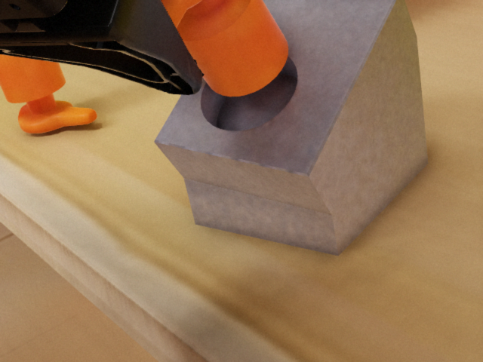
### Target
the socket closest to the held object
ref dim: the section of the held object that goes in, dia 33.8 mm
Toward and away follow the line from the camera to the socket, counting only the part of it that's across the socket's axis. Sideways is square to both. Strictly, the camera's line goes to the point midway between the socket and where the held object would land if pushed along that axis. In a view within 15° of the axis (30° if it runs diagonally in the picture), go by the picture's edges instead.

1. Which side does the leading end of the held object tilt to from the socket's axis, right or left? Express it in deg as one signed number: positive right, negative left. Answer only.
0.1
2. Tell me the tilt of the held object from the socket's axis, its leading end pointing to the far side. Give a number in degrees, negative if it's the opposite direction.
0.1
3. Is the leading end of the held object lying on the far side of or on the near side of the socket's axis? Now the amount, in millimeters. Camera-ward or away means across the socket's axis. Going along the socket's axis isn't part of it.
far side, 12.9 mm
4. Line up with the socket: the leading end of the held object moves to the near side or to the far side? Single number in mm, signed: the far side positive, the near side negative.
-12.9
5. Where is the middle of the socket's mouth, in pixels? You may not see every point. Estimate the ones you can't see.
[248, 88]
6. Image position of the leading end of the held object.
[246, 60]
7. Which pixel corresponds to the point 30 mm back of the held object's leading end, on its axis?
[212, 4]
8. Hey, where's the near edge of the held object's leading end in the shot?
[262, 87]
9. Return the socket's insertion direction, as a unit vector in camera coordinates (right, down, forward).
[0.38, 0.53, 0.76]
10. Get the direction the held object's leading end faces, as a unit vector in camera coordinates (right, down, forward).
[0.38, 0.52, 0.76]
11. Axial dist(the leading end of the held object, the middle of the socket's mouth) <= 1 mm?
yes
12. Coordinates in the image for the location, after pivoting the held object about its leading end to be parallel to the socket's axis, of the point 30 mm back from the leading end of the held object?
[212, 4]
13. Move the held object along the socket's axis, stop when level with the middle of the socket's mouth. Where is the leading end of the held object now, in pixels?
[246, 61]
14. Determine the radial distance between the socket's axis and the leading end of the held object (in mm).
13.7 mm
